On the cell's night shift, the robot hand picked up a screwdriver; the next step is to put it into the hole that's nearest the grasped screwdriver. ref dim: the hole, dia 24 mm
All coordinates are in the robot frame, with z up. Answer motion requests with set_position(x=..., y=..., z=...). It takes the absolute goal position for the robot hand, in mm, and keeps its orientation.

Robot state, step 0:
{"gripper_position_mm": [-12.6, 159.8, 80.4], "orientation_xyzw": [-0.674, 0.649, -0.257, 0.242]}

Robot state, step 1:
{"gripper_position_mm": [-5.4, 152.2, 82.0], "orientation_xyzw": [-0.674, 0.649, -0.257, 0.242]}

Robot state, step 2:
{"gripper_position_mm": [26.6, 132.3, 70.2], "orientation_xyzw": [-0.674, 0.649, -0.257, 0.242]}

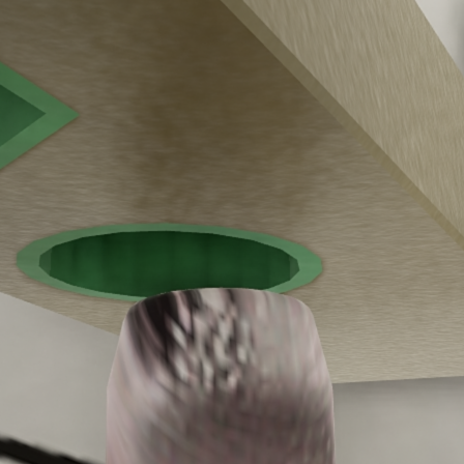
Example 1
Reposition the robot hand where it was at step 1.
set_position(x=-5.4, y=152.2, z=82.0)
